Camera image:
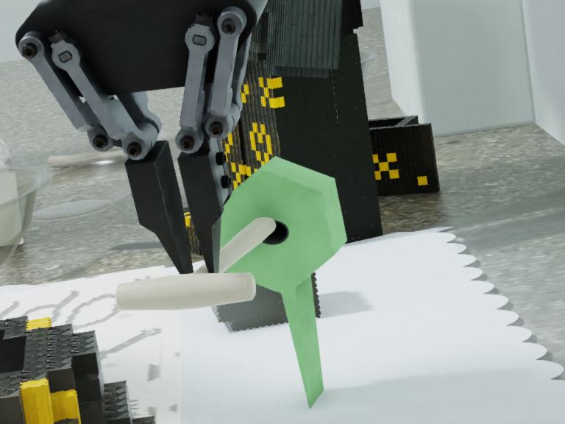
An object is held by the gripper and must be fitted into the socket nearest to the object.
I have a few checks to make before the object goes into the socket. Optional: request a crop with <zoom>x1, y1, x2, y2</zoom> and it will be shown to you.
<zoom>230, 170, 330, 270</zoom>
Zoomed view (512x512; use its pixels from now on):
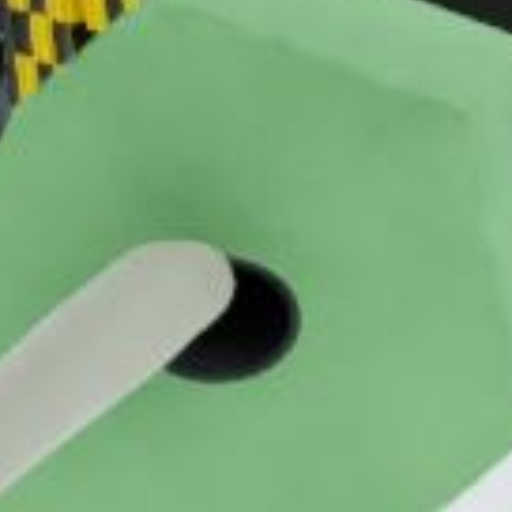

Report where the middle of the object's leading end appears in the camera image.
[186, 272]

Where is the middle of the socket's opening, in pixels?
[215, 319]

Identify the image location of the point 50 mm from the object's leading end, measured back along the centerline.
[42, 396]

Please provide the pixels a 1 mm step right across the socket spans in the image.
11.0

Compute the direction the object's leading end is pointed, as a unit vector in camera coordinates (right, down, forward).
[0.23, -0.20, 0.95]

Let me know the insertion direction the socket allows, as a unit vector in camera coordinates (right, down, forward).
[0.23, -0.21, 0.95]

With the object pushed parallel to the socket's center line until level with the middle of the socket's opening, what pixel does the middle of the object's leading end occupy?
[203, 257]

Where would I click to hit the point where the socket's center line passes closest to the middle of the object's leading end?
[198, 335]

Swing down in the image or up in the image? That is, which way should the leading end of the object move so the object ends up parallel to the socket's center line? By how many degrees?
up, 1°

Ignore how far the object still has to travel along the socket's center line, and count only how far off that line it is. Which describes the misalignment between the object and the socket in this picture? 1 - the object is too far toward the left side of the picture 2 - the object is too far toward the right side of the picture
1

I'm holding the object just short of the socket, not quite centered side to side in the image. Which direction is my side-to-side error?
Leftward.

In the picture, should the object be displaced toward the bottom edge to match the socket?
Yes

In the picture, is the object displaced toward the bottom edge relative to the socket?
No
